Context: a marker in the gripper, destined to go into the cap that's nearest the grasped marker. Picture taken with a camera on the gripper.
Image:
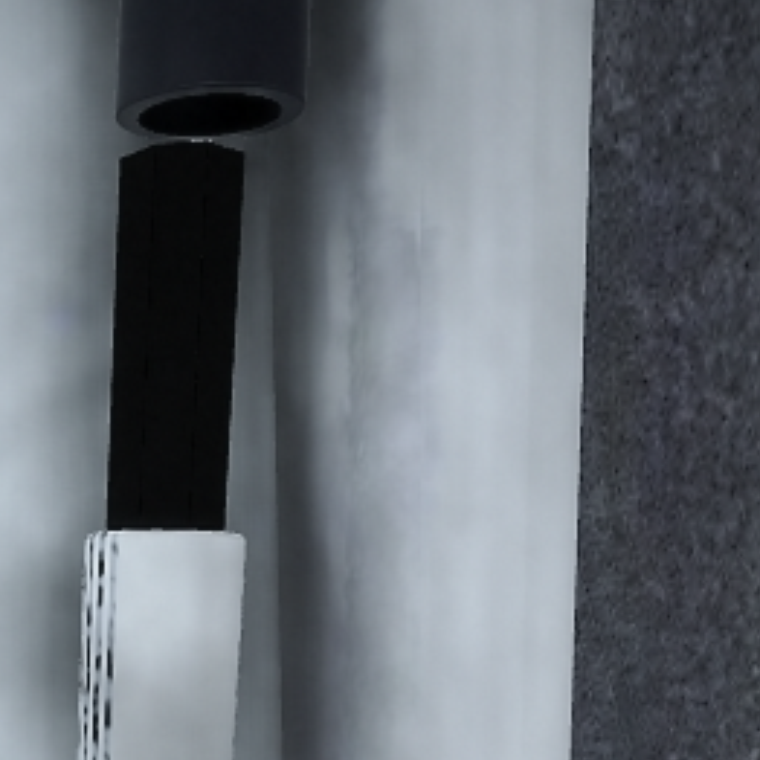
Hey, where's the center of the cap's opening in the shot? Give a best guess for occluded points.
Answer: (209, 112)
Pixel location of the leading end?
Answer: (182, 164)
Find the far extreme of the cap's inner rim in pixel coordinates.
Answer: (208, 132)
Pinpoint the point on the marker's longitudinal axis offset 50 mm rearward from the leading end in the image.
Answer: (159, 640)
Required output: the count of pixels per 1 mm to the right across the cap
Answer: 9.6
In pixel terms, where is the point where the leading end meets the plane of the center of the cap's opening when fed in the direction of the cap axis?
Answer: (184, 106)
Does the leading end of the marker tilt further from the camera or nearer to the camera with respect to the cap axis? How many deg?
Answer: further, 4°
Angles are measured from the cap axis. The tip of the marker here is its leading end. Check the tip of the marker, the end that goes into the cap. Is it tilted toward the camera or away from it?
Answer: Away from it
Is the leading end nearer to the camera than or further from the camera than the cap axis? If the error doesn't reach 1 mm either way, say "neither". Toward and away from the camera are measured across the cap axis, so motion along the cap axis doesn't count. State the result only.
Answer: nearer
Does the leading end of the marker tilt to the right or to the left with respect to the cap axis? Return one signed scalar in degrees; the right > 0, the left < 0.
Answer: 1
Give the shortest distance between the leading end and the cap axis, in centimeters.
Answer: 0.38 cm
